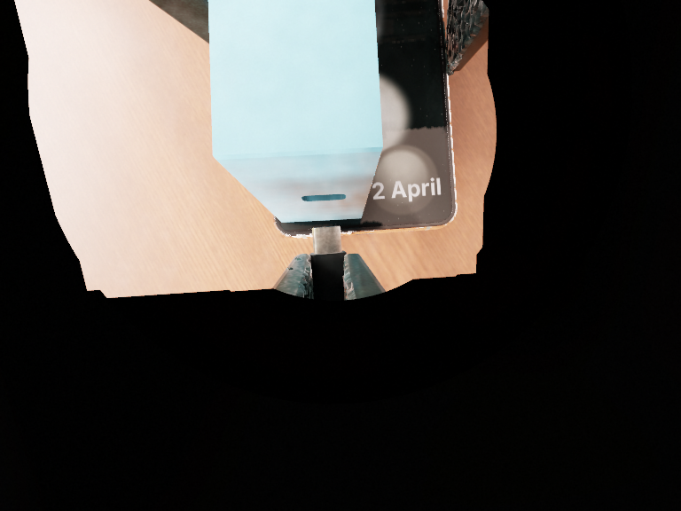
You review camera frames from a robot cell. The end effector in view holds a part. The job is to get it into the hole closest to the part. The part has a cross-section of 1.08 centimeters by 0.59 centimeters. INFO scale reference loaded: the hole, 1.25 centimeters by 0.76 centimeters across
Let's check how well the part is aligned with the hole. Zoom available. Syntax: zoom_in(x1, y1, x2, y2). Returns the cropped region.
zoom_in(240, 180, 410, 350)
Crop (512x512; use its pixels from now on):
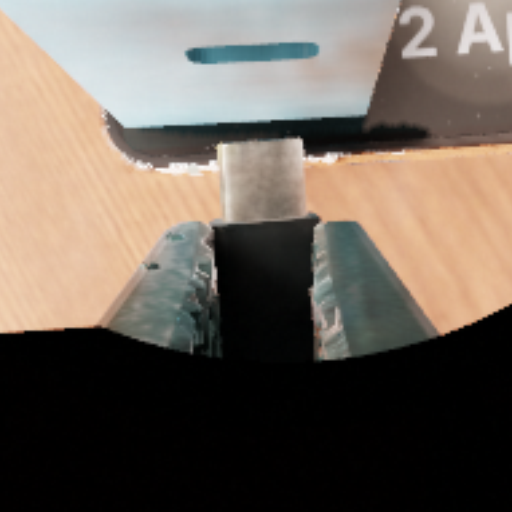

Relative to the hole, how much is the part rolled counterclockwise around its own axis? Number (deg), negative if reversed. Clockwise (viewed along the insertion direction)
-10.0

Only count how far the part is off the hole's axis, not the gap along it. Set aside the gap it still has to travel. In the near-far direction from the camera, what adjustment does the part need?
Move it nearer the camera.

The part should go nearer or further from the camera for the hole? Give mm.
Nearer, 2.0 mm.

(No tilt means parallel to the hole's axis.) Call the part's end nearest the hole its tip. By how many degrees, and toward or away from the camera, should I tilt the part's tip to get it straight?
12.1 degrees, away from the camera.
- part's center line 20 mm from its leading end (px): (272, 344)
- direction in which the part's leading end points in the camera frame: [-0.06, -0.99, -0.15]

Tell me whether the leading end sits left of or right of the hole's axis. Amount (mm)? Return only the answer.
right, 0.2 mm

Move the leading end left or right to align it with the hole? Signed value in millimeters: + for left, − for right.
0.2
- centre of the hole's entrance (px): (252, 53)
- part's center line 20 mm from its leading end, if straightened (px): (269, 351)
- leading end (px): (259, 140)
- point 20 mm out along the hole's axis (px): (262, 265)
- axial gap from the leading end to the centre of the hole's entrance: 8.0 mm

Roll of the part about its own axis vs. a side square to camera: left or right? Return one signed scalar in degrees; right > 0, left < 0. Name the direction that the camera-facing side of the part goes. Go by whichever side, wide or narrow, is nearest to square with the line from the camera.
8.1
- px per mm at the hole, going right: 10.7
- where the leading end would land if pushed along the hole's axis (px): (255, 57)
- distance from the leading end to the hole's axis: 2.0 mm
